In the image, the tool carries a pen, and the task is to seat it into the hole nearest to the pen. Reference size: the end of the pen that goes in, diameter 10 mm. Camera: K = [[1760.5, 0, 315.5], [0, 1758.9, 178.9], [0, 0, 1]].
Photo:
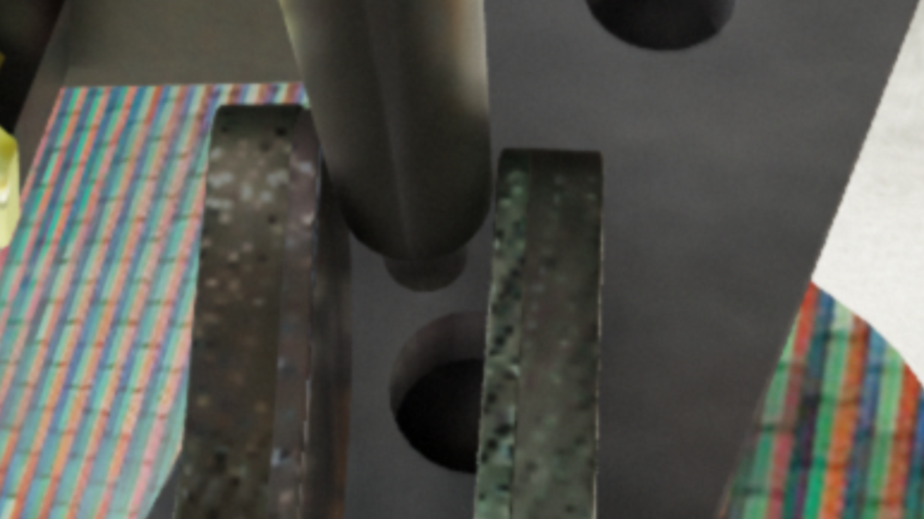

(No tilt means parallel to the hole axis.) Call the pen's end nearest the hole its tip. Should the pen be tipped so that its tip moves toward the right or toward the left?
Its tip should move toward the left.
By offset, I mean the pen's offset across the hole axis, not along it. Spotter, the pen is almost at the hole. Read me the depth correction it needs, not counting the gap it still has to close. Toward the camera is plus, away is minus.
+2 mm
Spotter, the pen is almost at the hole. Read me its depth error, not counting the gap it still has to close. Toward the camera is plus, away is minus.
-2 mm
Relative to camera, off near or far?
Far
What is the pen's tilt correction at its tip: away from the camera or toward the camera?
The tip needs 3° toward the camera.
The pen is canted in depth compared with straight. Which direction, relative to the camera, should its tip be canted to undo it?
Toward the camera
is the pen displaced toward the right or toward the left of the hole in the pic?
toward the left
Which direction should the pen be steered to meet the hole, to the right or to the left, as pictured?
It should be steered to the right.
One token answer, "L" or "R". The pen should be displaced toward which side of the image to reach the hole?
R
